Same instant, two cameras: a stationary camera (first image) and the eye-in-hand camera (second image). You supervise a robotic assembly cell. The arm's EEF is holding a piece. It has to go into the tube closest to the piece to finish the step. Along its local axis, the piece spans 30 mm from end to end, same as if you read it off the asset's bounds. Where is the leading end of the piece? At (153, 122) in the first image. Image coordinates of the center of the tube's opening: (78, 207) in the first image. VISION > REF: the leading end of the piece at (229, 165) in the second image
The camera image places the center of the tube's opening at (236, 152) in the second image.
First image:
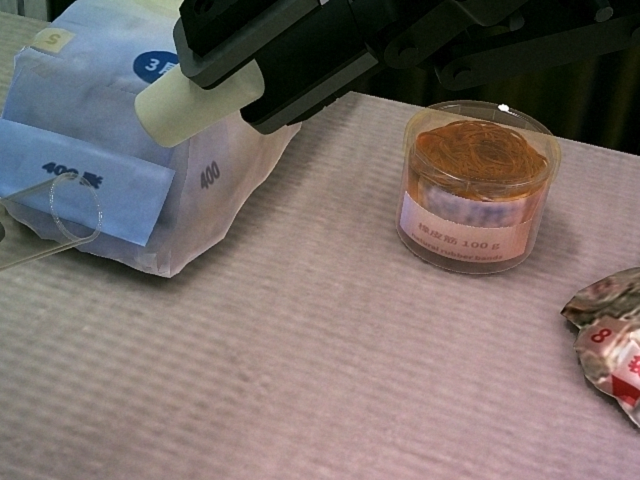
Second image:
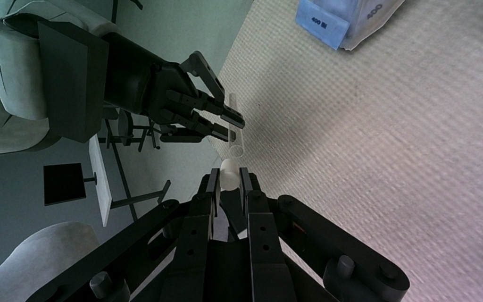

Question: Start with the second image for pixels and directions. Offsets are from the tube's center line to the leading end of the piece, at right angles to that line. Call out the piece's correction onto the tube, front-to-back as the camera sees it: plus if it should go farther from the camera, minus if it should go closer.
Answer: +11 mm

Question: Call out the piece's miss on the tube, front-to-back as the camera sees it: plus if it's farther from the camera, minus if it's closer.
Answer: -11 mm
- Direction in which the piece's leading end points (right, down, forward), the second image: [-0.07, -0.41, 0.91]
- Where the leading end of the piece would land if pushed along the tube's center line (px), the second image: (229, 145)
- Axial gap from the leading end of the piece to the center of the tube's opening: 34 mm
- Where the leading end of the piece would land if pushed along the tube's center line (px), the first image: (59, 160)

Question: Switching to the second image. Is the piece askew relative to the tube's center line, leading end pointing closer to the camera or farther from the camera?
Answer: Farther

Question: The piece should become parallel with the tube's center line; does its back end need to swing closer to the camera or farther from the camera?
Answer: Farther

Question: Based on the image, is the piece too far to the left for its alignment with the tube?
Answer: Yes

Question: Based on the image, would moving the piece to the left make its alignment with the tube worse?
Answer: Yes
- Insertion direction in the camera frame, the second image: [-0.07, -0.62, 0.78]
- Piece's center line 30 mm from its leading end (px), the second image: (229, 182)
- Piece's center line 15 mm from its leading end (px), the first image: (197, 92)
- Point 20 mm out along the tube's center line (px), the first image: (132, 187)
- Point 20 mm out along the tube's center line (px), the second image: (237, 162)
